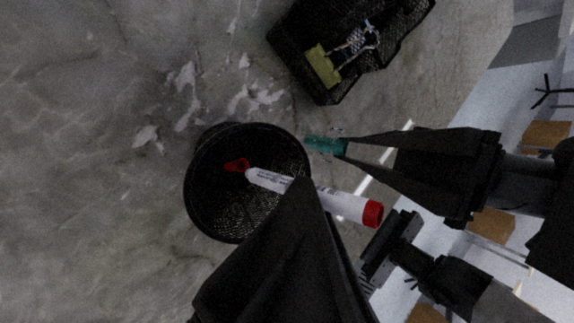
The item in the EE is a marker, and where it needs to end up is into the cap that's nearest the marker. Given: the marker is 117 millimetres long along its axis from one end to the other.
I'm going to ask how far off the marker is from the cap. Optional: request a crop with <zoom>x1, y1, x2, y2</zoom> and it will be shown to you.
<zoom>180, 130, 280, 230</zoom>
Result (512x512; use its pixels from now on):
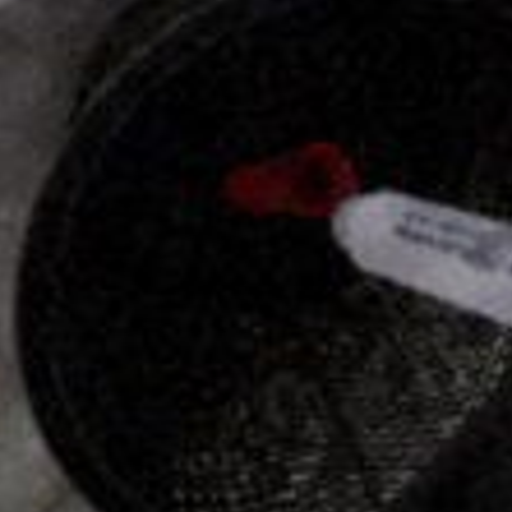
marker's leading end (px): (330, 214)
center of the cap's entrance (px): (323, 178)
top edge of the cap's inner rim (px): (319, 146)
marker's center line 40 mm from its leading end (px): (478, 263)
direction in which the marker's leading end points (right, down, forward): [-0.73, -0.14, 0.67]
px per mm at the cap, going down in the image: 5.1
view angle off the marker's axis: 35.3°
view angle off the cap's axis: 30.8°
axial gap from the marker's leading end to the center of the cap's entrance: 10 mm
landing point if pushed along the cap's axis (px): (301, 217)
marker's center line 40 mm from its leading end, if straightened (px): (470, 203)
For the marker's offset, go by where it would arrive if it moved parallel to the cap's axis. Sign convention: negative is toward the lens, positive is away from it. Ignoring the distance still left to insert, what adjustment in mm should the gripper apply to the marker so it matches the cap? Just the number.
6
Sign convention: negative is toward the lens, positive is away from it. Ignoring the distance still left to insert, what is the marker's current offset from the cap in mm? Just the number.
-6
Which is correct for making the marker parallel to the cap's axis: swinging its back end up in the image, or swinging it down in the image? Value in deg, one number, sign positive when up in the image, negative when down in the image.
13.4
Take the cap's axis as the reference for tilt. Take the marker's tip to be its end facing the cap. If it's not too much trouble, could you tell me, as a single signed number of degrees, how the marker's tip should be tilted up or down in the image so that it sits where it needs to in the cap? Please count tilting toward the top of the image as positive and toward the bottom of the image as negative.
-13.4°
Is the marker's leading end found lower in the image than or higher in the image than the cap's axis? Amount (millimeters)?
lower, 7 mm
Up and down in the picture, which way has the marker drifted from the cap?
Down
